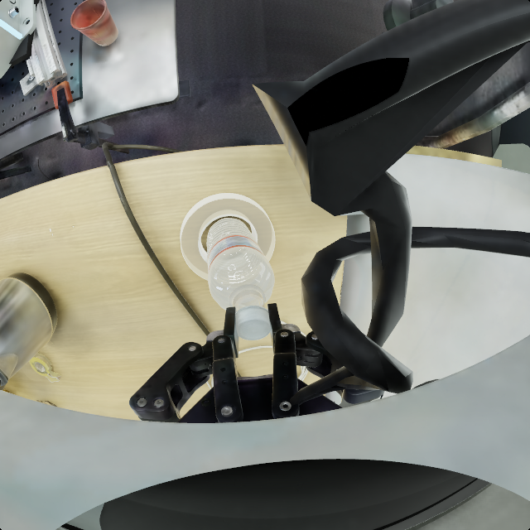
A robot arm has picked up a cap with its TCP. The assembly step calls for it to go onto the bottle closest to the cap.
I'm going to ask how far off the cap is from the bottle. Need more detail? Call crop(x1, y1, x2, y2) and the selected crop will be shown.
crop(190, 270, 290, 370)
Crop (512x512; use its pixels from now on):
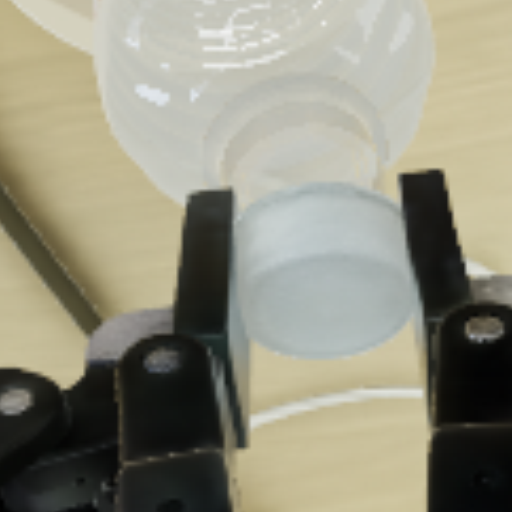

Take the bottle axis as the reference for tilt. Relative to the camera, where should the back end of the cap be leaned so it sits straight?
Toward the camera

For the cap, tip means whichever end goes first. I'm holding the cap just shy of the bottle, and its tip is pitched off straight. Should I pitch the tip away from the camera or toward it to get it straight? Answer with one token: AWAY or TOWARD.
AWAY

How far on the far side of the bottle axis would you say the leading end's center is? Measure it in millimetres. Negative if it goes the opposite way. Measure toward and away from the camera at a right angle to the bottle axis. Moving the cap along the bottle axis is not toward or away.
2

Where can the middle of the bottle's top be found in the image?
(307, 195)

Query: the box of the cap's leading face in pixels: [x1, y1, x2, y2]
[223, 180, 417, 305]

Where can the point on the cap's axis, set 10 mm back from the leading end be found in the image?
(325, 298)

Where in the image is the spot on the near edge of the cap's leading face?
(296, 183)

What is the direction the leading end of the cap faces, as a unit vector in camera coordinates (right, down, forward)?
[-0.10, -0.62, 0.78]

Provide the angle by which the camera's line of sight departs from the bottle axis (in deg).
34°

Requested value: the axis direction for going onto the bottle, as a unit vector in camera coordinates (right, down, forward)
[-0.22, -0.39, 0.89]

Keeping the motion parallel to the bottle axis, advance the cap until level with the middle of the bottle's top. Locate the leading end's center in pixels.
(308, 207)

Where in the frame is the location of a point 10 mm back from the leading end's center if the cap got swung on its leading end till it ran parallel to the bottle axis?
(333, 285)

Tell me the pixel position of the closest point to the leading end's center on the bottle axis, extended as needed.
(319, 233)
